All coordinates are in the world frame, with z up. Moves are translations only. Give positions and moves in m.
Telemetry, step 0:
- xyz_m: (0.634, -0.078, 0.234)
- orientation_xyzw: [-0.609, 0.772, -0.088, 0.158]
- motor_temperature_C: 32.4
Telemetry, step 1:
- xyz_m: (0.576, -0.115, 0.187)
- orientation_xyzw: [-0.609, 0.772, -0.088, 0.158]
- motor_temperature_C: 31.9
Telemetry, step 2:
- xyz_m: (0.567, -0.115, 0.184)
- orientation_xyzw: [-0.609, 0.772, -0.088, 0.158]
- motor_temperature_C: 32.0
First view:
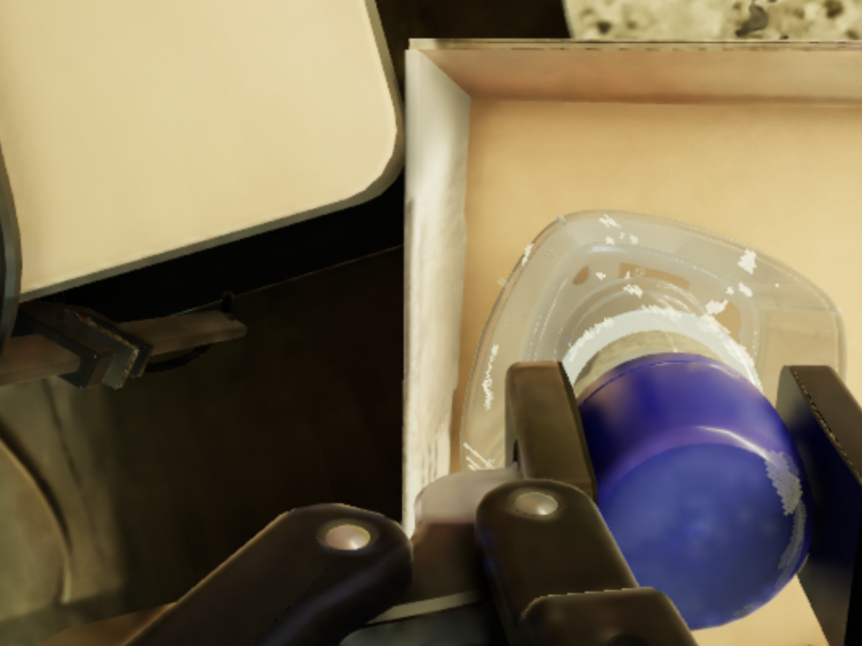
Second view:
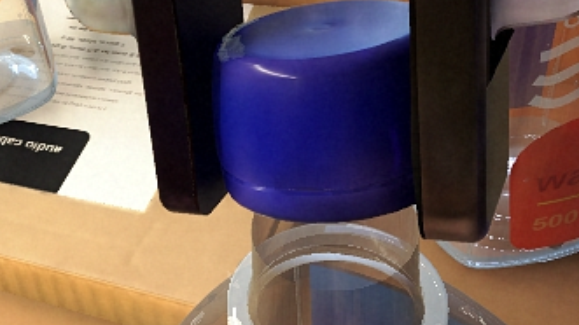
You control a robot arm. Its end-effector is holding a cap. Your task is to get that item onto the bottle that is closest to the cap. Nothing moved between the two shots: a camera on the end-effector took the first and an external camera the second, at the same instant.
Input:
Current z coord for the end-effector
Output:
0.184
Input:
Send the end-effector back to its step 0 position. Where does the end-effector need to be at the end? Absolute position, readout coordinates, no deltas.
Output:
(0.634, -0.078, 0.234)
